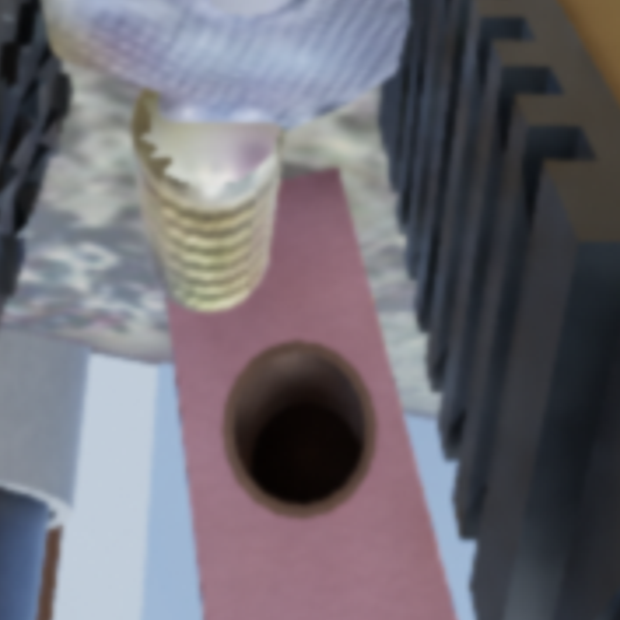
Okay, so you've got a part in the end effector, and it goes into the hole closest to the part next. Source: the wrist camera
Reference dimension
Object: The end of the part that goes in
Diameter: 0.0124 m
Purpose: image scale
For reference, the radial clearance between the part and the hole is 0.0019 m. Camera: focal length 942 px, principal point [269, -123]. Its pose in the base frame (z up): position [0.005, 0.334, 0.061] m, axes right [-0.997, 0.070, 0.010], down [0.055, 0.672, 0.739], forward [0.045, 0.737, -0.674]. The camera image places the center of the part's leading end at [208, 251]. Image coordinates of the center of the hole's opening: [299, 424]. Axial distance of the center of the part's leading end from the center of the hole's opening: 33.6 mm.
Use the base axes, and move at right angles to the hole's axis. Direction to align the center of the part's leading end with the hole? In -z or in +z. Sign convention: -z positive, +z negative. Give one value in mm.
-8.3
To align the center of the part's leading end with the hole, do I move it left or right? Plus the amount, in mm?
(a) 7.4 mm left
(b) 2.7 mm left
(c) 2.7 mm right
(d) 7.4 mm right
d
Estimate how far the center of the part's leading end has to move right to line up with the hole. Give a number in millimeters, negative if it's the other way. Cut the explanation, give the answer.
7.4
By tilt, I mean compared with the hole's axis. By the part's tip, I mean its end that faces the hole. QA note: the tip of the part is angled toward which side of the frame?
Left
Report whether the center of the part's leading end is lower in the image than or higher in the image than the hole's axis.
Higher
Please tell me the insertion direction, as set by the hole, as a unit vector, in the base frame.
[0.00, 1.00, 0.00]
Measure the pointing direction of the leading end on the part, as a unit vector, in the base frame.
[0.12, 0.99, -0.02]
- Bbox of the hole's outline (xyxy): [232, 351, 365, 504]
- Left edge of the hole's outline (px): [231, 425]
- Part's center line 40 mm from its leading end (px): [209, 39]
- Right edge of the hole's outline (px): [367, 423]
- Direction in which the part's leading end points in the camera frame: [-0.05, 0.66, 0.75]
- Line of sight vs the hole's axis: 12°
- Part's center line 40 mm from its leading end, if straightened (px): [139, 32]
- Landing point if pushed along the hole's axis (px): [239, 352]
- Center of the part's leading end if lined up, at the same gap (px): [282, 338]
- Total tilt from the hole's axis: 7°
